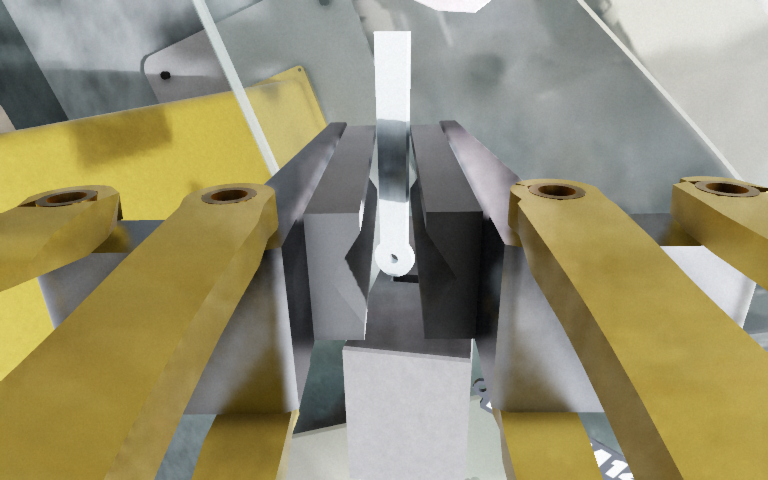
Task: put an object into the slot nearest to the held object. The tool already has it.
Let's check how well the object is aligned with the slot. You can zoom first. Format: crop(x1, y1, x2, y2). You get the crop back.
crop(300, 130, 490, 320)
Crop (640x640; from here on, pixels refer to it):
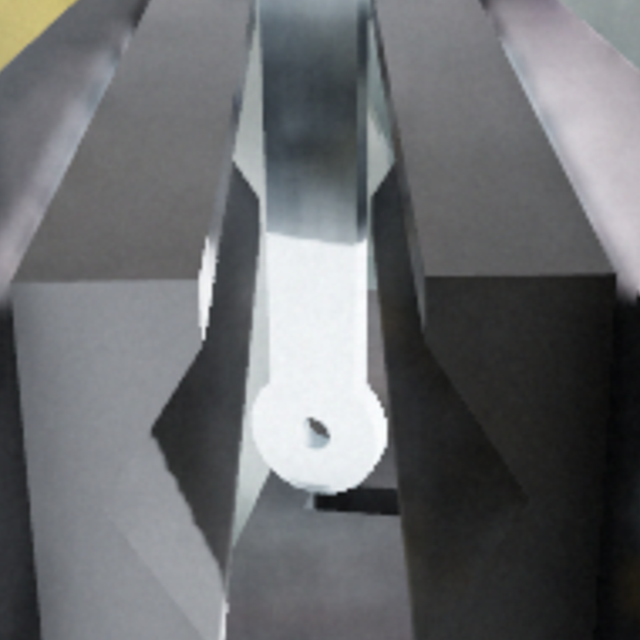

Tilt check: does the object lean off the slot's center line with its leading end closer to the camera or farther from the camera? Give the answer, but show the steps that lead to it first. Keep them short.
Leading end at (319, 485)
30 mm back along its center line: (315, 160)
If it were straight, that would be at (316, 152)
The difference has a component of 7.0 px closer to the camera
At about 3.15 px/mm, that's 7.0 / 3.15 = 2.2 mm
Its back end leans asin(2.2 / 30) = 4° that way, so its leading end points farther from the camera
Answer: Farther

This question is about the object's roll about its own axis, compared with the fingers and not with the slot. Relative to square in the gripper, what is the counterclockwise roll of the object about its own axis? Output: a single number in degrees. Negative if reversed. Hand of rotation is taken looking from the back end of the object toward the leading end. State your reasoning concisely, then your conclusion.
Across its leading end, its midline runs from (278, 477) to (360, 493)
Square in the fingers, that would run from (274, 485) to (363, 485)
So it's rolled about 22° clockwise
Answer: -22

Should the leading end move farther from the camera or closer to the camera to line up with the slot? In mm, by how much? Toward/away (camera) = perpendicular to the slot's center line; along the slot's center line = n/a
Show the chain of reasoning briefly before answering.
Leading end at (319, 485), slot at (390, 501)
Gap along the axis ≈ 0.2 mm
Pushed straight in, it lands at (319, 487)
Its miss has a component of 14.5 px farther from the camera
Scale that way ≈ 5.1 px/mm
Offset = 14.5 / 5.1 = 2.8 mm
Answer: 2.8 mm closer

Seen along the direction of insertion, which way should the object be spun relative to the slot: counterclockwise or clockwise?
It should be spun counterclockwise.

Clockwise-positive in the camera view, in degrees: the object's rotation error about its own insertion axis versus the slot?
12°

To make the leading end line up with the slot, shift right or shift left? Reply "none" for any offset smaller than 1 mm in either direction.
Right

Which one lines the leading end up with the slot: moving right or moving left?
Right
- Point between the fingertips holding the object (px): (314, 117)
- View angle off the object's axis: 60°
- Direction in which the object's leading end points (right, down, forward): [0.02, 0.90, 0.44]
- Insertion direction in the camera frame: [0.02, 0.93, 0.37]
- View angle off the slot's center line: 63°
